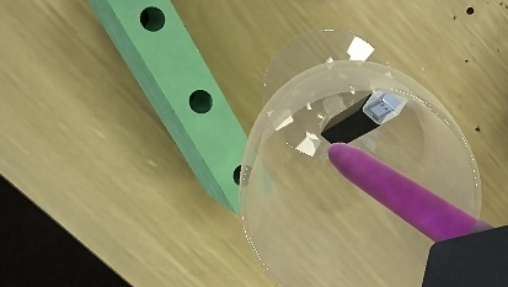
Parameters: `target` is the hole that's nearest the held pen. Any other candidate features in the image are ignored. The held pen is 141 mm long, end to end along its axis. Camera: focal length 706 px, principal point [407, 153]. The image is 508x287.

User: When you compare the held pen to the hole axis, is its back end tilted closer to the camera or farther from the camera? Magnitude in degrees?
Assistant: 2° closer
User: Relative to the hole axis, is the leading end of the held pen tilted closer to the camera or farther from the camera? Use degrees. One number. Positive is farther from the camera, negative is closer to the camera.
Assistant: 2
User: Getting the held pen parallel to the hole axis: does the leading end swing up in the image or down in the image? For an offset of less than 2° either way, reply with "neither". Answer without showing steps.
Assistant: down
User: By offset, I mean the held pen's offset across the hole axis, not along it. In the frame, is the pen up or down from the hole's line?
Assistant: It's up from the line in the frame.
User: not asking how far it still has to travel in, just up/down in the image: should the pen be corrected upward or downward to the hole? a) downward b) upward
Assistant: a
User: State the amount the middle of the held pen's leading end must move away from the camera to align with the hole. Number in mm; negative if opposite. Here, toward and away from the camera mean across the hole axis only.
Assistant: 5.9
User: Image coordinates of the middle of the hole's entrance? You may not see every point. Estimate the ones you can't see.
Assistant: [200, 101]
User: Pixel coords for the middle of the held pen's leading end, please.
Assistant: [331, 148]
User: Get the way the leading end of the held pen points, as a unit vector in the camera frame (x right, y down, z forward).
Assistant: [-0.48, -0.26, 0.84]
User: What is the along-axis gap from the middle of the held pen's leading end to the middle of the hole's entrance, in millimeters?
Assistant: 144.5
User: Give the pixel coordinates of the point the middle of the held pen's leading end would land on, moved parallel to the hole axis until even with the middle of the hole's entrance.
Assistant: [190, 94]
